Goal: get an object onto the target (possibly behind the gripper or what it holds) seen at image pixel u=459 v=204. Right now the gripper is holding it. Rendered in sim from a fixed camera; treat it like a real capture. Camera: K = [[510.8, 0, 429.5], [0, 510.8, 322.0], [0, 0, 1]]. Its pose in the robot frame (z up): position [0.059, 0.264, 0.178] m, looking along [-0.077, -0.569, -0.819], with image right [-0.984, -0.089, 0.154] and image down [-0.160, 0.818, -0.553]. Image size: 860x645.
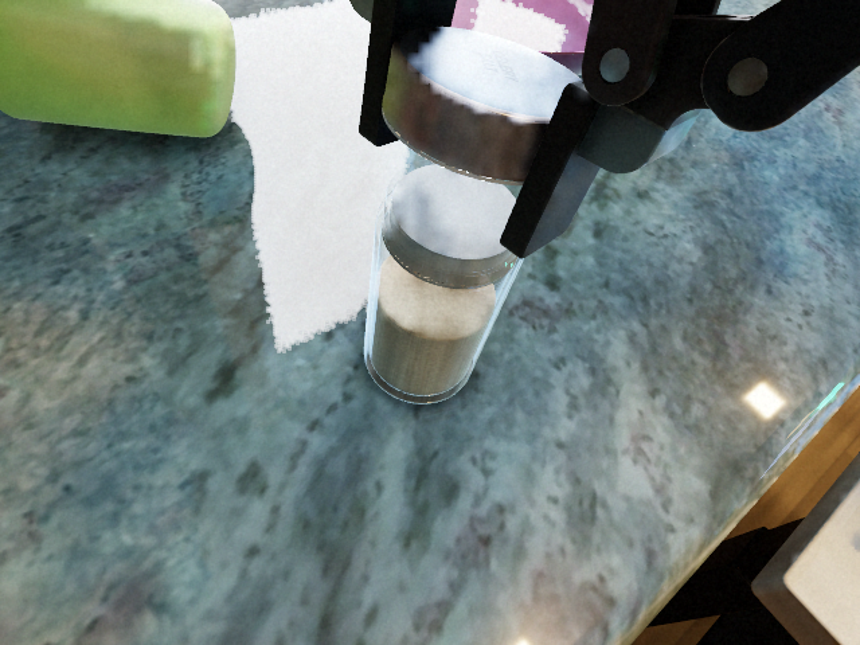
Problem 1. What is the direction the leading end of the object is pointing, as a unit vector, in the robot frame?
[0.07, 0.17, -0.98]
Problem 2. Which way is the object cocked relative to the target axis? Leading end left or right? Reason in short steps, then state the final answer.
Leading end at (478, 131)
10 mm back along its center line: (491, 88)
If it were straight, that would be at (489, 91)
The difference has a component of 2.0 px right
At about 4.56 px/mm, that's 2.0 / 4.56 = 0.4 mm
Its rear end leans asin(0.4 / 10) = 2° that way, so its leading end points left
Final answer: left
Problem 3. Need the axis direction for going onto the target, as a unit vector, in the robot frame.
[0.00, 0.00, -1.00]
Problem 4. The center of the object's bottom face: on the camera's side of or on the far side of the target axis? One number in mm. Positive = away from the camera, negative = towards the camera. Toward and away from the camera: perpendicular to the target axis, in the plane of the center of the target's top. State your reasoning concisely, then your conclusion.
Leading end at (478, 131), target at (459, 204)
Gap along the axis ≈ 23.5 mm
Pushed straight on, it lands at (458, 205)
Its miss has a component of 0.9 px towards the camera
Scale that way ≈ 2.51 px/mm
Offset = 0.9 / 2.51 = 0.4 mm
Final answer: -0.4
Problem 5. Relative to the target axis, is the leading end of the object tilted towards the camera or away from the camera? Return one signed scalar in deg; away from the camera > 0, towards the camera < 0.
-10
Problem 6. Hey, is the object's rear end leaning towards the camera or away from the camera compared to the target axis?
away
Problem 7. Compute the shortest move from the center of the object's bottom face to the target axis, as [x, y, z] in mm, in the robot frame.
[-0.2, -0.4, 0.0]
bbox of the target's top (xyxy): [386, 156, 529, 261]
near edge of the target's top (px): (444, 258)
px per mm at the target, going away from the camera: 2.5
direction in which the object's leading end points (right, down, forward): [-0.23, 0.67, 0.71]
